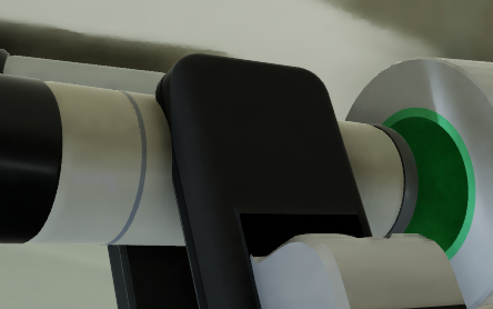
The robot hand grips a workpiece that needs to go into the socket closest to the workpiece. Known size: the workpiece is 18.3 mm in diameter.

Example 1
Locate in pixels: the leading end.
(377, 187)
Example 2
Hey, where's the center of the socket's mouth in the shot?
(414, 189)
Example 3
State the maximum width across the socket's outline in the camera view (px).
145 px
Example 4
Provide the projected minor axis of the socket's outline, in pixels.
101 px
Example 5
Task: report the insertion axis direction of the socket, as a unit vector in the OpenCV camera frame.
[0.75, 0.01, 0.66]
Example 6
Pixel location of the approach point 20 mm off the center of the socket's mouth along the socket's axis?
(308, 194)
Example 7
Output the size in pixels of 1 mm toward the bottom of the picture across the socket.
6.7
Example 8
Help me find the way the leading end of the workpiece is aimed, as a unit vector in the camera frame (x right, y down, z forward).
[0.76, 0.10, 0.65]
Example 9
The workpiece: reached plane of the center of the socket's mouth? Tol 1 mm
No
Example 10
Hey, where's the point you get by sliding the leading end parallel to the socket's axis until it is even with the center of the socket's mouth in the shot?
(406, 185)
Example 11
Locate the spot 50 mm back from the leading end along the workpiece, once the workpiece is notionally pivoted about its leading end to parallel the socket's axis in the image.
(39, 203)
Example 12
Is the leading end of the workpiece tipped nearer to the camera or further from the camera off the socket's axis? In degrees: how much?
0 deg
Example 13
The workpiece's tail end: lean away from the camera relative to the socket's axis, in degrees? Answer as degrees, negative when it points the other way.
0
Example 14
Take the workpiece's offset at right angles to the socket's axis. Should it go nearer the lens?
Yes
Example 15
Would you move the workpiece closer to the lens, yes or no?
Yes
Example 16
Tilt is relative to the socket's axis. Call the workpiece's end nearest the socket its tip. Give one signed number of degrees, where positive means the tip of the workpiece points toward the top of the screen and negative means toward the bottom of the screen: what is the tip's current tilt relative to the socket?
-5
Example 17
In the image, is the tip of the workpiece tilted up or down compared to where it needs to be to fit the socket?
down
